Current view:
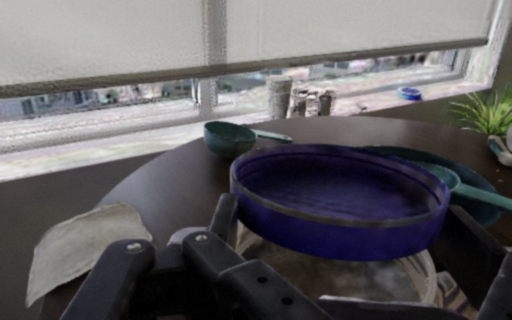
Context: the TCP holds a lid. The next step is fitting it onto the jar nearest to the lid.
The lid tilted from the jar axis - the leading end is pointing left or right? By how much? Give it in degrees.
right, 1°

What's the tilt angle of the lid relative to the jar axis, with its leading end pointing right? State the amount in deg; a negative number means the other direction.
1

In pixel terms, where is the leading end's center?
(330, 206)

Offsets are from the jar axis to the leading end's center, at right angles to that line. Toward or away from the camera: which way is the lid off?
Away from the camera

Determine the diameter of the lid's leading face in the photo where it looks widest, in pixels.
211 px

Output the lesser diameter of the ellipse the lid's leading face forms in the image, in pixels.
87 px

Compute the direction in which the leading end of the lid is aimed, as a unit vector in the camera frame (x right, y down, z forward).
[-0.05, 0.95, 0.31]

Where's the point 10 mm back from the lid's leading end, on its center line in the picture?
(333, 185)

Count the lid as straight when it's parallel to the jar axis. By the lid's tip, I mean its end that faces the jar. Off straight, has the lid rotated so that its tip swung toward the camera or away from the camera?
Toward the camera

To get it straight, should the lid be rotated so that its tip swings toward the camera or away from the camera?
Away from the camera

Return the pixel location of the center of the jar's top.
(327, 248)

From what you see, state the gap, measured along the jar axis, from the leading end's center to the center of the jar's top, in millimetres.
14.4 mm

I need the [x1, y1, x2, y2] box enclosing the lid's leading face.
[231, 171, 439, 263]
